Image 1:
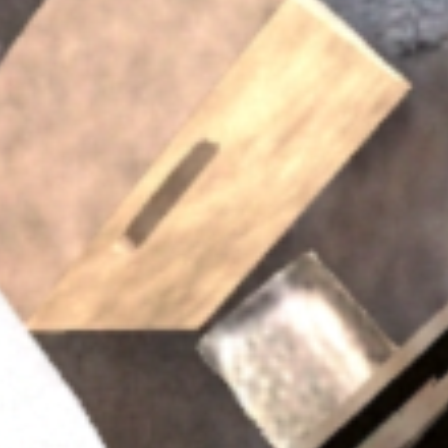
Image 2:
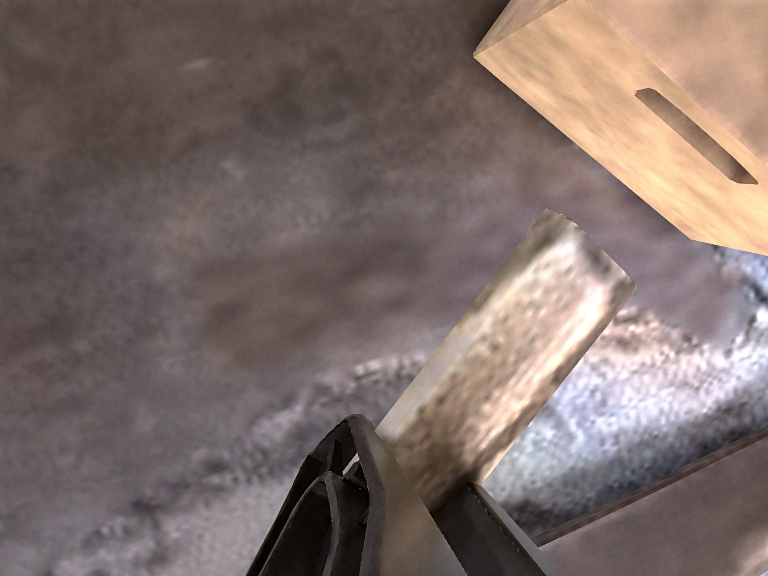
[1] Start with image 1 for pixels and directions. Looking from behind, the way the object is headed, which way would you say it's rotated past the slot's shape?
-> Clockwise.
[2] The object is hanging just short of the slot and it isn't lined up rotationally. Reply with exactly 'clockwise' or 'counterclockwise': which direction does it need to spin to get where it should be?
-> counterclockwise
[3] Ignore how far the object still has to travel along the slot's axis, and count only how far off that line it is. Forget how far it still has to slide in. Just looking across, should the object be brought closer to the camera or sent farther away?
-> closer
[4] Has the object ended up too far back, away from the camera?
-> Yes
